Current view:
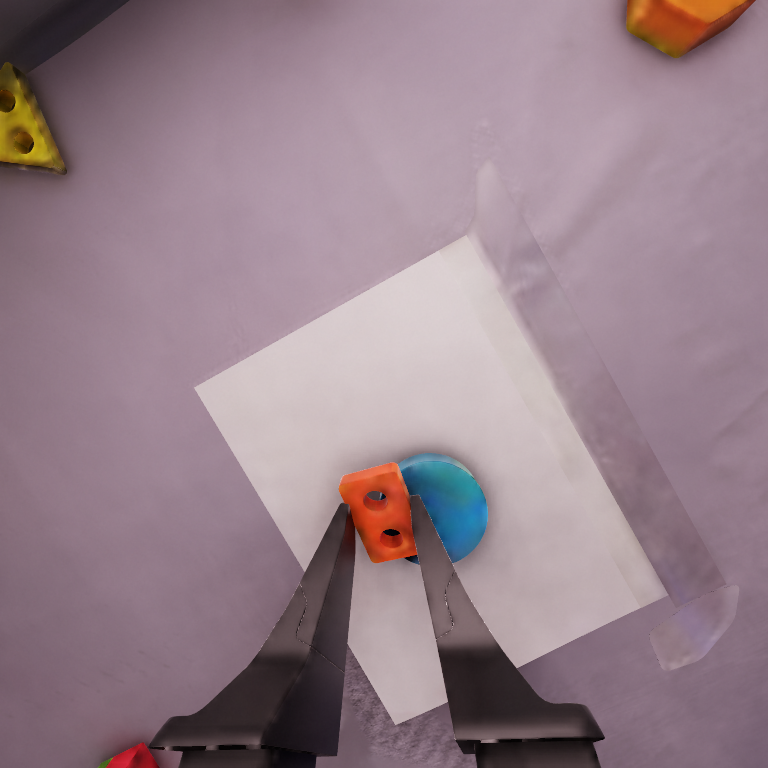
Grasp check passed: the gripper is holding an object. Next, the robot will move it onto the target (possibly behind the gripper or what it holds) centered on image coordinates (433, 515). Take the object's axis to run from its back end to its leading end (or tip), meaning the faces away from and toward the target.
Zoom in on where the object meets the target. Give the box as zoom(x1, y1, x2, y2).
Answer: zoom(180, 290, 550, 660)
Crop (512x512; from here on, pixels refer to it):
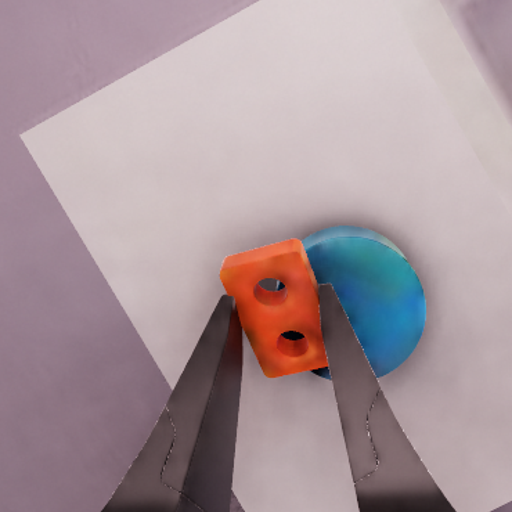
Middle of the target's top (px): x=350, y=311
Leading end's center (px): x=283, y=302
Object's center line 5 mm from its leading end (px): x=282, y=314
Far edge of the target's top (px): x=355, y=384
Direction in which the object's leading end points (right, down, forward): [0.06, -0.32, 0.94]
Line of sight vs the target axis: 27°
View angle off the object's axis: 40°
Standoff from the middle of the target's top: 0.0097 m
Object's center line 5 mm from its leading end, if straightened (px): x=282, y=310
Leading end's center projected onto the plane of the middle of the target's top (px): x=284, y=289

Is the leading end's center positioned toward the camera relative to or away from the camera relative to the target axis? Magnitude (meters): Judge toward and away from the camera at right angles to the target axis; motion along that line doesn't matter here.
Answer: Toward, 0.0091 m

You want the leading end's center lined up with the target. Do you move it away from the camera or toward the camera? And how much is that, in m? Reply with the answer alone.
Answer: Away, 0.0091 m

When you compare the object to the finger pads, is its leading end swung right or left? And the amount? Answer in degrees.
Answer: 0°

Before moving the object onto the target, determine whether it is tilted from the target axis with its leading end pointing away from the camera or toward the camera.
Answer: Toward

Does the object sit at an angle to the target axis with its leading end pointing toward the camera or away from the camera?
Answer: Toward

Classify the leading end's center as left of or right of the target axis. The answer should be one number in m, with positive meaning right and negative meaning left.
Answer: -0.0218

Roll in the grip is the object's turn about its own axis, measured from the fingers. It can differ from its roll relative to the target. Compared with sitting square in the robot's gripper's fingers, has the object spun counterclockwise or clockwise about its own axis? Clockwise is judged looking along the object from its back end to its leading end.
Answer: Counterclockwise
